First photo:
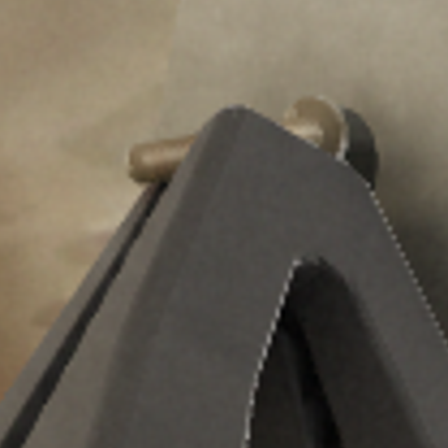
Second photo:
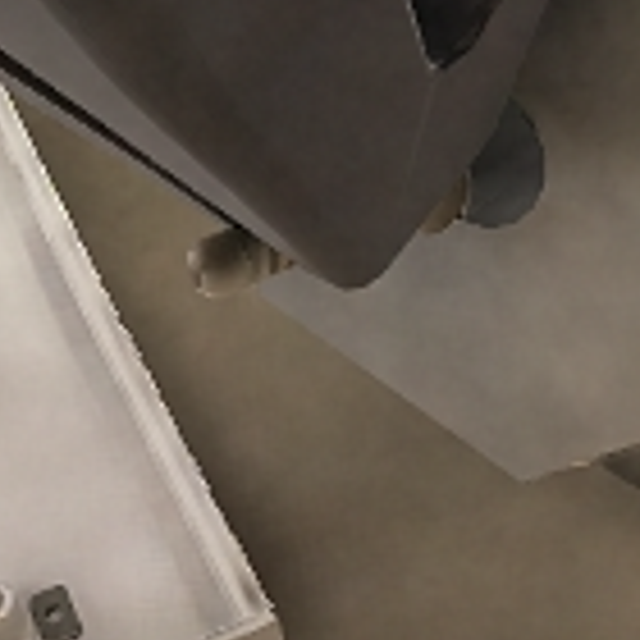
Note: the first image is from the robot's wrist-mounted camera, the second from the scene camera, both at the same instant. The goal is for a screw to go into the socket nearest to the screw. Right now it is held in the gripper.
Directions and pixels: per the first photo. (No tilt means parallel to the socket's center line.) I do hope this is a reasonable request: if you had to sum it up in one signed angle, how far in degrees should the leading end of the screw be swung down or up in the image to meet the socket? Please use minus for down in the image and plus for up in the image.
-12°
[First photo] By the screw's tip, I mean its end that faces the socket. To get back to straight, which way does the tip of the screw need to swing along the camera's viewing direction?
Toward the camera
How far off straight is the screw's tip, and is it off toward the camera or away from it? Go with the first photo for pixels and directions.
6°, away from the camera
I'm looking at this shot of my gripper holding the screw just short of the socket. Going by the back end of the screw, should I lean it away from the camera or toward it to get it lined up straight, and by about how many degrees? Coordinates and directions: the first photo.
Away from the camera, 6°
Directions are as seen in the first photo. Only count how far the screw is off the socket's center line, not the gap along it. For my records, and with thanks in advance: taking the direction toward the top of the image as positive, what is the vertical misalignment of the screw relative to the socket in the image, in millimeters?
+2.9 mm
